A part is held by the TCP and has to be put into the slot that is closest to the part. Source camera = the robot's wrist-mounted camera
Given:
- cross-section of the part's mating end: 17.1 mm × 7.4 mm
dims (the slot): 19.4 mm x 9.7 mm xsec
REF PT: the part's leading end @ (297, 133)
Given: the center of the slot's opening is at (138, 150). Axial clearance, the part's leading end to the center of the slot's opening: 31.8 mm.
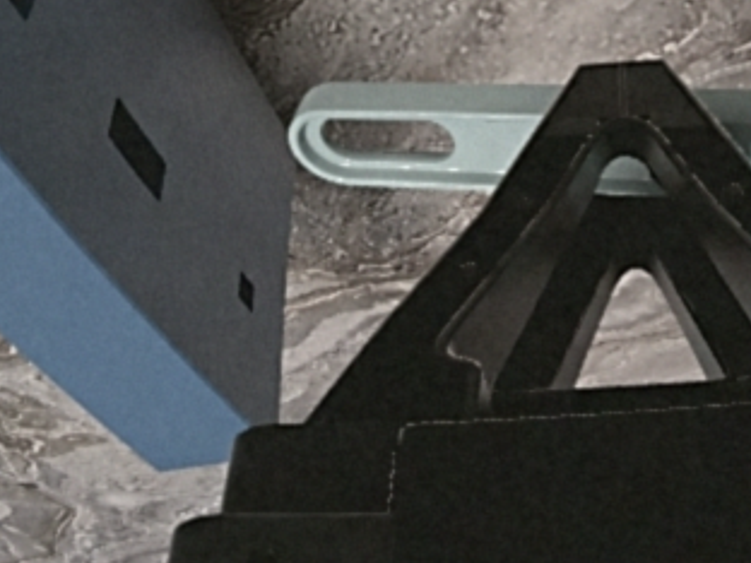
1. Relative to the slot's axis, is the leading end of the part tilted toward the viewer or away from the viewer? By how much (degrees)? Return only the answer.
Away, 10°
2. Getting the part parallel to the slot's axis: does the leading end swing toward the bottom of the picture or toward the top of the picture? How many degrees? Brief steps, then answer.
Leading end at (297, 133)
50 mm back along its center line: (592, 142)
If it were straight, that would be at (591, 64)
The difference has a component of 73.8 px toward the bottom of the picture
At about 6.43 px/mm, that's 73.8 / 6.43 = 11.5 mm
Its back end leans asin(11.5 / 50) = 13° that way, so its leading end points toward the top of the picture
=> Down, 13°
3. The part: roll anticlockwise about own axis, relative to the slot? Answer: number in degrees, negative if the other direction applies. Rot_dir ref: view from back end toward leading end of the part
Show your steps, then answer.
Across its leading end, its midline runs from (288, 112) to (306, 153)
Matched to the slot, that would run from (287, 114) to (307, 151)
So it's rolled about 5° clockwise
=> -5
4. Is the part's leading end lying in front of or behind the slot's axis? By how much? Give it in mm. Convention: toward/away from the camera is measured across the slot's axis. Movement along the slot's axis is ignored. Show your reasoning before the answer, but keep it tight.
Leading end at (297, 133), slot at (138, 150)
Gap along the axis ≈ 31.8 mm
Pushed straight in, it lands at (133, 174)
Its miss has a component of 10.1 px toward the viewer
Scale that way ≈ 2.56 px/mm
Offset = 10.1 / 2.56 = 3.9 mm
=> In front, 3.9 mm
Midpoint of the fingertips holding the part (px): (620, 137)
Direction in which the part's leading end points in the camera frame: [-0.98, -0.04, 0.21]
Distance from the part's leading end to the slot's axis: 5.5 mm
